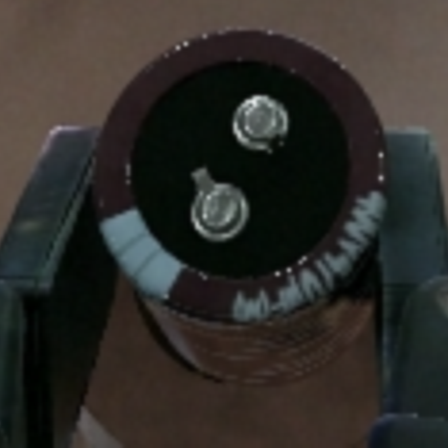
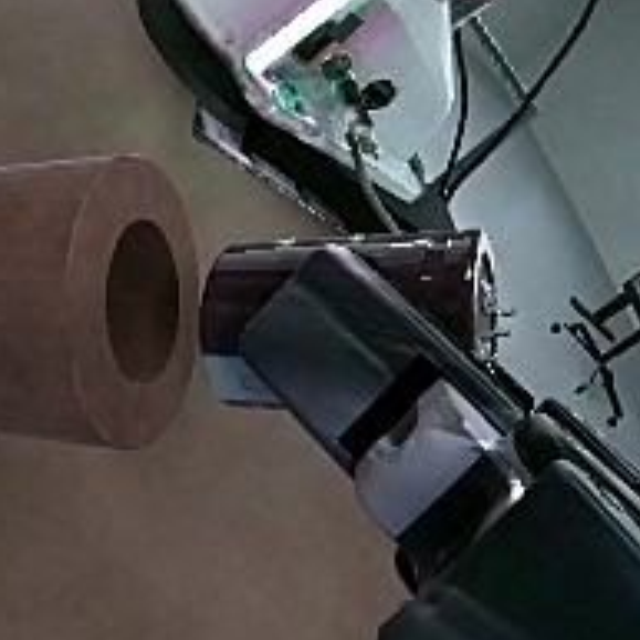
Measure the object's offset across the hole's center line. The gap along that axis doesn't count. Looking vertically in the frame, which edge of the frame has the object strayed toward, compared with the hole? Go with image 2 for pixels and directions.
The bottom edge

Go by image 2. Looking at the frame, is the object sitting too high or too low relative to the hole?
Too low

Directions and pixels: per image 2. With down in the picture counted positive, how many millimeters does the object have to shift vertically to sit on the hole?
-4 mm

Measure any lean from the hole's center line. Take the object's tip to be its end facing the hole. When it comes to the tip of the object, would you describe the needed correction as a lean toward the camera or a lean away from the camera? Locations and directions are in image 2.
Toward

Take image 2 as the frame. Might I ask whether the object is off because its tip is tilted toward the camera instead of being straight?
No

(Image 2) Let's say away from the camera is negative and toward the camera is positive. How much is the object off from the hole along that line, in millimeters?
-1 mm

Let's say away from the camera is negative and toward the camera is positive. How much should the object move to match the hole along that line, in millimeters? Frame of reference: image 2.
+1 mm
